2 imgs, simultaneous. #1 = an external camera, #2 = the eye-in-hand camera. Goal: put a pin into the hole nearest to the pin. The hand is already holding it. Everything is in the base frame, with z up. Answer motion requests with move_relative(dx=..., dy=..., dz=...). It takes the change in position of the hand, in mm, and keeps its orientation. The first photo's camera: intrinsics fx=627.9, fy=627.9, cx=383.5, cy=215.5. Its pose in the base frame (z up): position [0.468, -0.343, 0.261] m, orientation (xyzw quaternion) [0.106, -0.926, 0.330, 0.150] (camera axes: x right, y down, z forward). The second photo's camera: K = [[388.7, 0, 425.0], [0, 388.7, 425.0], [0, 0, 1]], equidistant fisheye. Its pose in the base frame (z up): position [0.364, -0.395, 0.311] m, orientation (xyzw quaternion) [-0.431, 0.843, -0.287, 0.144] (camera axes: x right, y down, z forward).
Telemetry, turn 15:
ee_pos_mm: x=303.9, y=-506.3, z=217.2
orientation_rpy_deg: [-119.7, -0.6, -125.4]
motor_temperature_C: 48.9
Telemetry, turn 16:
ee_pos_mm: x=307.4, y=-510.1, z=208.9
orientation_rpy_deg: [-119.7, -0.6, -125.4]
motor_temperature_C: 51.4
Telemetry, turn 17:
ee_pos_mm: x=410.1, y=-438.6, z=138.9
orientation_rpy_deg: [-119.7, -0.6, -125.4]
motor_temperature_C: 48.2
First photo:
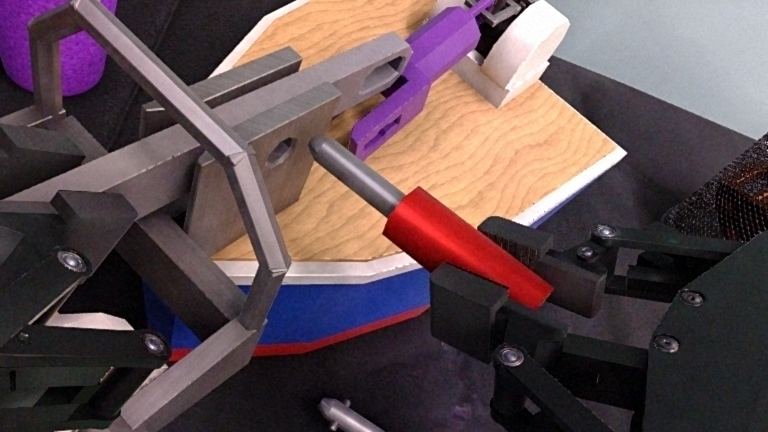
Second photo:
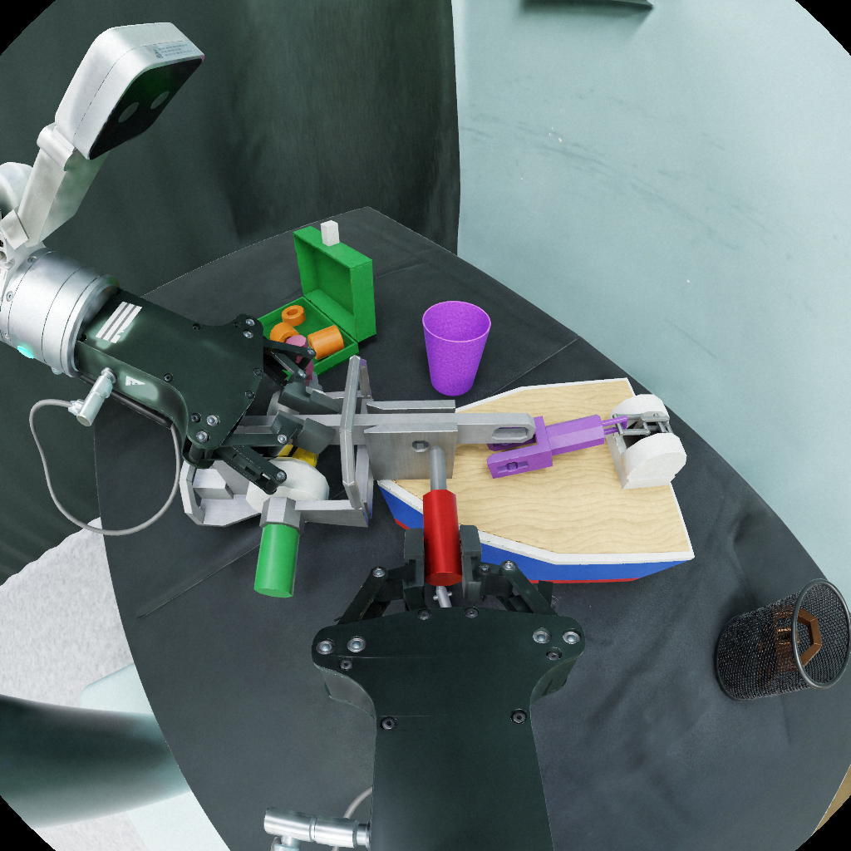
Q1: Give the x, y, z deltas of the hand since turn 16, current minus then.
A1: x=102.7, y=71.5, z=-70.0

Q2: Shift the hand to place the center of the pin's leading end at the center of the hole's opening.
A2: move_relative(dx=7.3, dy=5.3, dz=-2.7)
